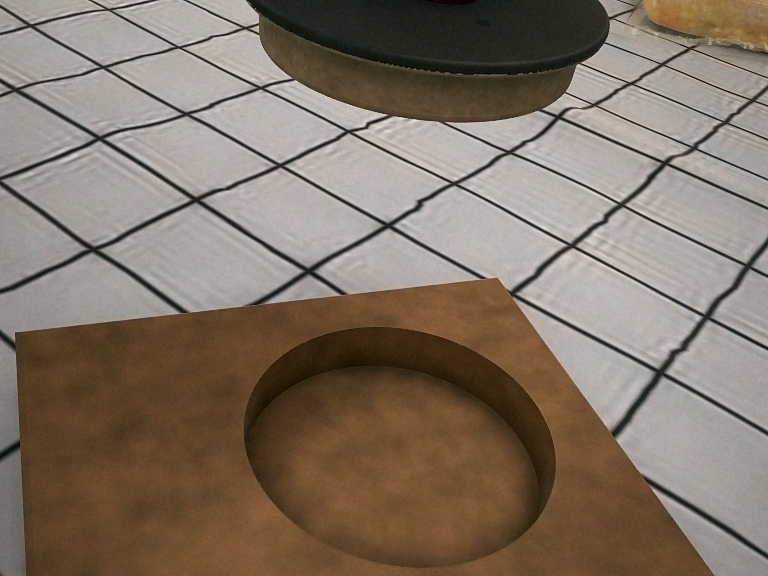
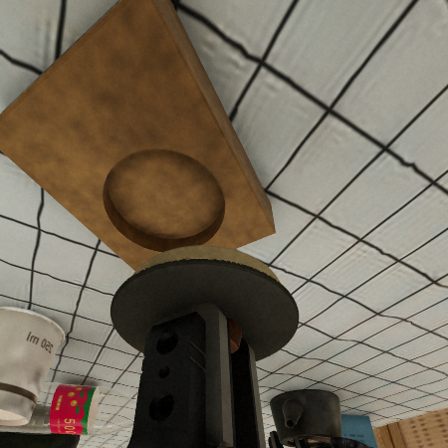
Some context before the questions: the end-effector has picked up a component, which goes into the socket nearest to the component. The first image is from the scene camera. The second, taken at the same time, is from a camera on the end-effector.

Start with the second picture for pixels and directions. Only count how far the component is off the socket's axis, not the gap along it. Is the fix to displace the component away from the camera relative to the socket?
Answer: Yes

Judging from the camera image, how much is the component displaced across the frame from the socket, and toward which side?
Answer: 20.4 mm toward the right
